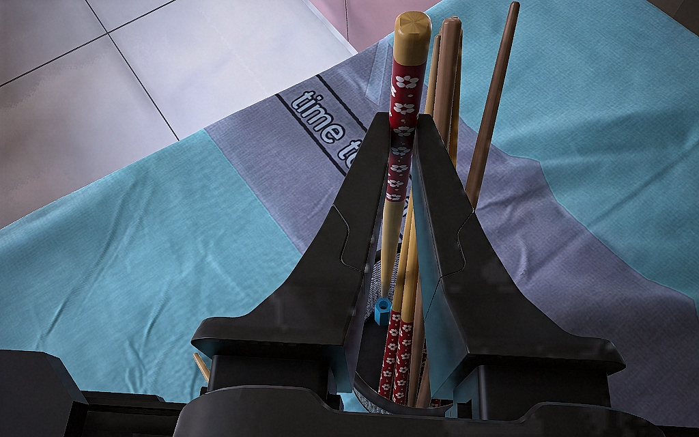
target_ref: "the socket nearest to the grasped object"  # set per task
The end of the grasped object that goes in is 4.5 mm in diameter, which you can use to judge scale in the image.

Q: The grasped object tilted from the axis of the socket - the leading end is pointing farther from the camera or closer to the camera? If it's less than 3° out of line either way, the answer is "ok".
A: farther
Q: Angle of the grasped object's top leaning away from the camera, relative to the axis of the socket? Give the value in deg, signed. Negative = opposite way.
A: -4
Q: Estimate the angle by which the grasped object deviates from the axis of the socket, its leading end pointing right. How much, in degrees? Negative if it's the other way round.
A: -1
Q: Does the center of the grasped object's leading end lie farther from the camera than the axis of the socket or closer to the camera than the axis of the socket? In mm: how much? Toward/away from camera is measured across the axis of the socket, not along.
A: 0.5 mm farther
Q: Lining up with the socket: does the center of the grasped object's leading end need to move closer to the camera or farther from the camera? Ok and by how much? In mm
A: 0.5 mm closer
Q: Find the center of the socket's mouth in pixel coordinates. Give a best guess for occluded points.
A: (383, 305)
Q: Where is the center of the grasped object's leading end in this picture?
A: (384, 295)
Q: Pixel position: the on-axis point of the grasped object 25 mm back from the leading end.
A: (385, 285)
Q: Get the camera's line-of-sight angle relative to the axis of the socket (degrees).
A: 16
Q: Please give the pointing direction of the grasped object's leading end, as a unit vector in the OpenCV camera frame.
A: [0.03, 0.37, 0.93]
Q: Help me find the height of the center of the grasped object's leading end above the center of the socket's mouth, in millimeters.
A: 18.1
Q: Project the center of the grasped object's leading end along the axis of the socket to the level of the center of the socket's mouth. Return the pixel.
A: (383, 304)
